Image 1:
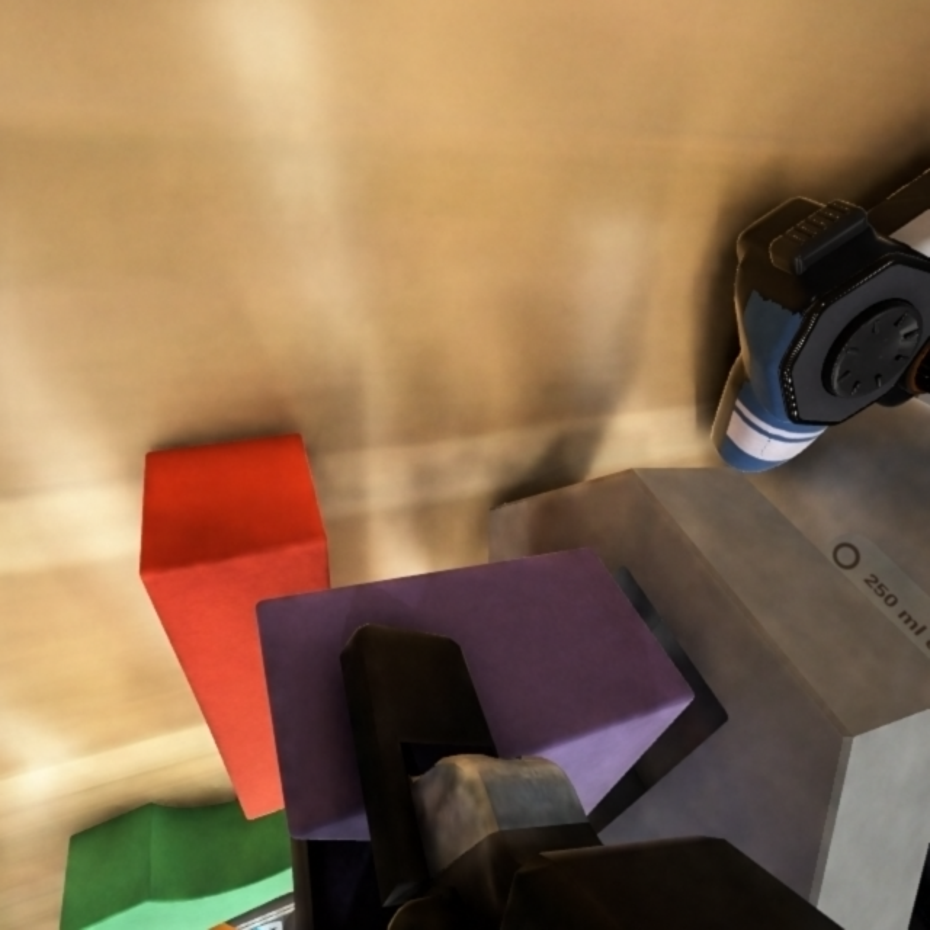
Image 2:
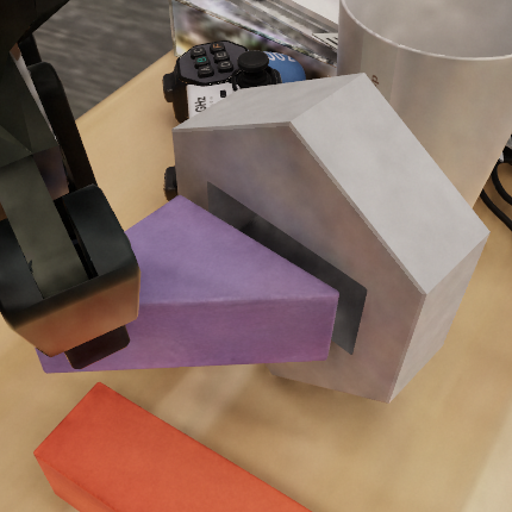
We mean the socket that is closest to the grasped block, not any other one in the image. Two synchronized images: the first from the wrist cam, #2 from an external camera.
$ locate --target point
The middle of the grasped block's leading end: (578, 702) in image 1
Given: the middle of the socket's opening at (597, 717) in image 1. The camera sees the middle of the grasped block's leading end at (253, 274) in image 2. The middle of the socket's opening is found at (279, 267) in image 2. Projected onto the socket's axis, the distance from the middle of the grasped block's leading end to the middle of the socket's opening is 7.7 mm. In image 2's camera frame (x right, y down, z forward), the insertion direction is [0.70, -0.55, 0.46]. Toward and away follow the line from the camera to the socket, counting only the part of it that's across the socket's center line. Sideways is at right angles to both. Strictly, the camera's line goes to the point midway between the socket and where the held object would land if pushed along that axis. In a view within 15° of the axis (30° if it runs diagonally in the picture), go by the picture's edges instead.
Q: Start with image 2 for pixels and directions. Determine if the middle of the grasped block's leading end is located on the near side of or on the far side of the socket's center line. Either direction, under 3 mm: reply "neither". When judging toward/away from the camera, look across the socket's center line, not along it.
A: Far side

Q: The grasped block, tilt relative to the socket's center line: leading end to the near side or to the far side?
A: Far side

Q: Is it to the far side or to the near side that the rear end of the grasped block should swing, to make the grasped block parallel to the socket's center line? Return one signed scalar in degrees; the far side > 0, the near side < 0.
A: 3

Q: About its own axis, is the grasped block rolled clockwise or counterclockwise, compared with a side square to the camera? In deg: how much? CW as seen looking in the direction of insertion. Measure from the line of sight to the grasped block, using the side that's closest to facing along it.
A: Counterclockwise, 29°

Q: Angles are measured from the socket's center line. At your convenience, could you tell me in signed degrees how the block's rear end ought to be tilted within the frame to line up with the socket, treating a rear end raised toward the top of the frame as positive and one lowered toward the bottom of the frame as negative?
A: +2°

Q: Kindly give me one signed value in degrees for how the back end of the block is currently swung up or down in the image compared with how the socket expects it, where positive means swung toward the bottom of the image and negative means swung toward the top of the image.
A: +2°

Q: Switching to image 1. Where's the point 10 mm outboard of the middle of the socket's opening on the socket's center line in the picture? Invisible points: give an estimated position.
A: (566, 726)

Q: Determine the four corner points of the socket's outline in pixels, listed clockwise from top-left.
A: (623, 562), (730, 718), (574, 855), (516, 717)

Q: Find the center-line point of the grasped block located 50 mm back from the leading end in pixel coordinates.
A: (384, 762)

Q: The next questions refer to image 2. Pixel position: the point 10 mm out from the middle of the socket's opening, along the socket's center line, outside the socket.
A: (260, 282)

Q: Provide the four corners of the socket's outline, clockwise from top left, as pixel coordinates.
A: (206, 180), (368, 288), (352, 355), (210, 250)

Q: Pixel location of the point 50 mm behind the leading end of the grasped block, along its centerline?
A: (158, 357)

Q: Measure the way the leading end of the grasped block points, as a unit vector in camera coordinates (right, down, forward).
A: [0.65, -0.56, 0.51]

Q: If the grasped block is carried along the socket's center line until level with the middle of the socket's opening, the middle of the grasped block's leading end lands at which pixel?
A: (267, 263)

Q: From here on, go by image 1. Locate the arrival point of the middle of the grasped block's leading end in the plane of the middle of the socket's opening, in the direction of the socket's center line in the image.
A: (602, 697)
